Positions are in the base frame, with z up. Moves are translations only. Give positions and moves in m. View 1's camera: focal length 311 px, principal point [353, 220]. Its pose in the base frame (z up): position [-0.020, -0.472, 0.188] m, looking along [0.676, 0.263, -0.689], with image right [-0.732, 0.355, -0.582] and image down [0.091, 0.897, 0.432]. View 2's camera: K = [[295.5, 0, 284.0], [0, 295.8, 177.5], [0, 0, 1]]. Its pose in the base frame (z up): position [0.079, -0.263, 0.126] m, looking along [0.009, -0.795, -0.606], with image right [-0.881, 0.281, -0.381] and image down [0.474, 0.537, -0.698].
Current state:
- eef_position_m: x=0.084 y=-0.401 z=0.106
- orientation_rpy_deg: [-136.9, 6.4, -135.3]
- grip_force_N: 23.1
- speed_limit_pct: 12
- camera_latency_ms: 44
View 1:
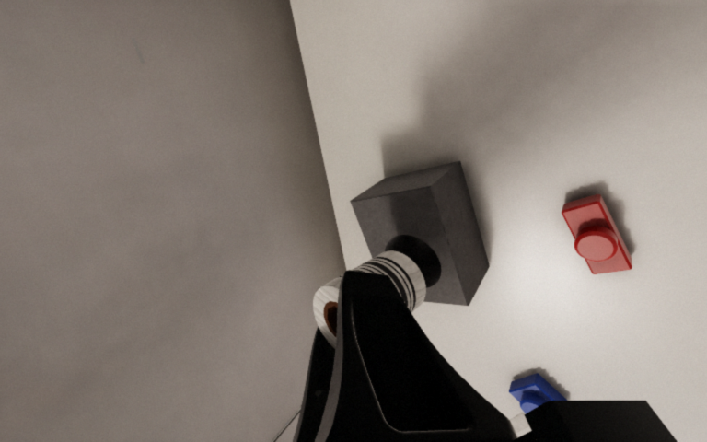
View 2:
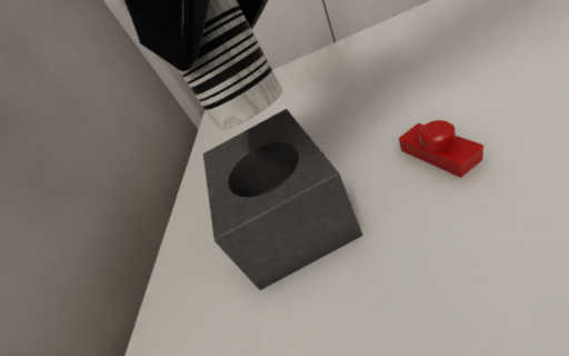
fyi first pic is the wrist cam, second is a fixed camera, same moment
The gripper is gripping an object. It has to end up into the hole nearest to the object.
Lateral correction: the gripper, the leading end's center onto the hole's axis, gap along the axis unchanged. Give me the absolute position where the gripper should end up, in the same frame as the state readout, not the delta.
x=0.092 y=-0.396 z=0.106
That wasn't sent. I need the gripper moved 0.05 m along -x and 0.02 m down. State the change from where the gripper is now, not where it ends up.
x=-0.050 y=0.000 z=-0.020
